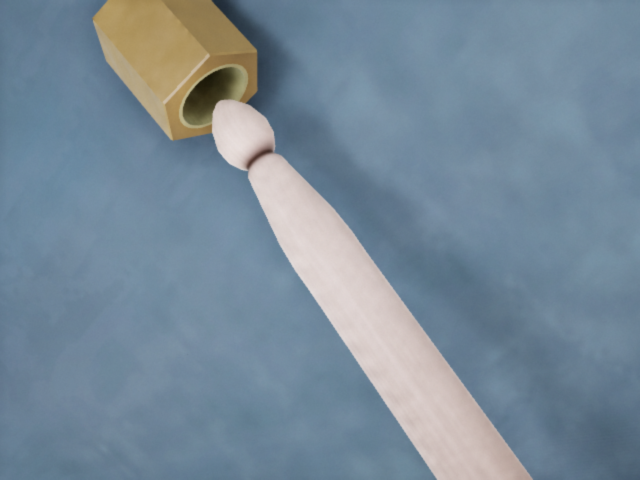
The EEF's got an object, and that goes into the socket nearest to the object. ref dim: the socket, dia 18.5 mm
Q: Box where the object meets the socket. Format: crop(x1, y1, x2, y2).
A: crop(70, 0, 340, 270)
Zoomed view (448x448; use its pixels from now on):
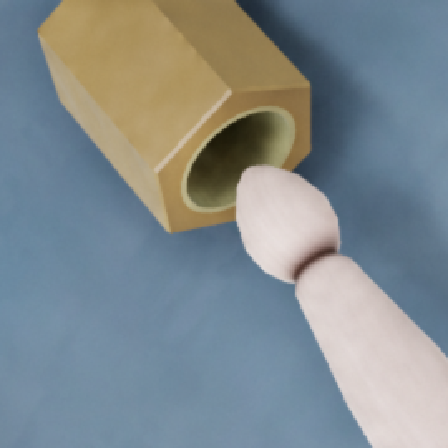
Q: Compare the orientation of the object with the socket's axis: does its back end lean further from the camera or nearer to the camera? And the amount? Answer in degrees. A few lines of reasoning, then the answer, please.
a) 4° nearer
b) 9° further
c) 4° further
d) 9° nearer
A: If it were straight, the object would be seen about 60° from end-on
It's seen about 56° from end-on
Its back end leans 60 - 56 = 4° nearer to the camera, so its leading end points further from the camera
So: a
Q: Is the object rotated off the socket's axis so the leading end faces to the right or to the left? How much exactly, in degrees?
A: Right, 5°
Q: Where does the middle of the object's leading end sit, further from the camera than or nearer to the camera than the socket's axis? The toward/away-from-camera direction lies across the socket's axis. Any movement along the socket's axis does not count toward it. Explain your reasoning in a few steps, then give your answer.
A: Leading end at (248,170), socket at (239,161)
Gap along the axis ≈ 3.1 mm
Pushed straight in, it lands at (236,156)
Its miss has a component of 5.7 px nearer to the camera
Scale that way ≈ 3.64 px/mm
Offset = 5.7 / 3.64 = 1.6 mm
So: Nearer
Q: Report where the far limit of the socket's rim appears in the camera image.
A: (260,185)
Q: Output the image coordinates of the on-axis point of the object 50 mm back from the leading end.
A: (439,437)
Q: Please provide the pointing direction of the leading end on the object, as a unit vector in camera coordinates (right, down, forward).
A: [-0.55, -0.77, 0.33]
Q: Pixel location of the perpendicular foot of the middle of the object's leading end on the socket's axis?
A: (251,175)
